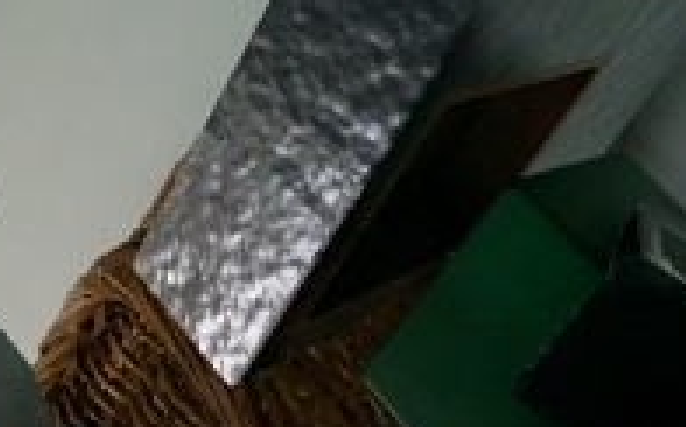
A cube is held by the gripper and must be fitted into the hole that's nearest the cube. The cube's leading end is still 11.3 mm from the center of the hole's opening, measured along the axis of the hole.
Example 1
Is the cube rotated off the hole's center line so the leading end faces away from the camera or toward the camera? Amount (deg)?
0°

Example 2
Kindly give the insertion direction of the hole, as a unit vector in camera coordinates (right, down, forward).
[-0.70, -0.67, 0.27]

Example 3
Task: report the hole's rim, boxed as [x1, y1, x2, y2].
[303, 64, 602, 322]

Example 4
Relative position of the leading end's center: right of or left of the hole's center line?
left

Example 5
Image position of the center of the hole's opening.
[462, 185]

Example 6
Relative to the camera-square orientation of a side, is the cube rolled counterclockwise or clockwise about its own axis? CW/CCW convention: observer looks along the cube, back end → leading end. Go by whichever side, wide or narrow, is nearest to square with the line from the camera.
counterclockwise

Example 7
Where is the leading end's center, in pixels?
[497, 251]

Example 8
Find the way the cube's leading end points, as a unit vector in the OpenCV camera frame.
[-0.69, -0.67, 0.26]

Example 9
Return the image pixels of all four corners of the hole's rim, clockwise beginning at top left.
[447, 105], [602, 64], [472, 242], [303, 322]

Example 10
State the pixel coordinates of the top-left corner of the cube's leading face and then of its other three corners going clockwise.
[511, 175], [622, 145], [487, 306], [352, 374]

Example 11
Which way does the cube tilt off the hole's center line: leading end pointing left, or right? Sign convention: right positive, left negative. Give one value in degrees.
0

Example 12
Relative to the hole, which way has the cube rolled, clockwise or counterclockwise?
clockwise

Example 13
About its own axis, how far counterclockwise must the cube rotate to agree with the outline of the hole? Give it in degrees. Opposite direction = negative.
+7

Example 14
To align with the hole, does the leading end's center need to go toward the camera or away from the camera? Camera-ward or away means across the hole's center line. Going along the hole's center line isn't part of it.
toward

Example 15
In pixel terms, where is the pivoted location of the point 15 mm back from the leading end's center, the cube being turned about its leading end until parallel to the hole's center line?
[551, 307]

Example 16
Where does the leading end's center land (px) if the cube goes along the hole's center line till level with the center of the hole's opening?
[458, 210]

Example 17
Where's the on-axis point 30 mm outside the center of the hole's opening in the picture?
[574, 301]
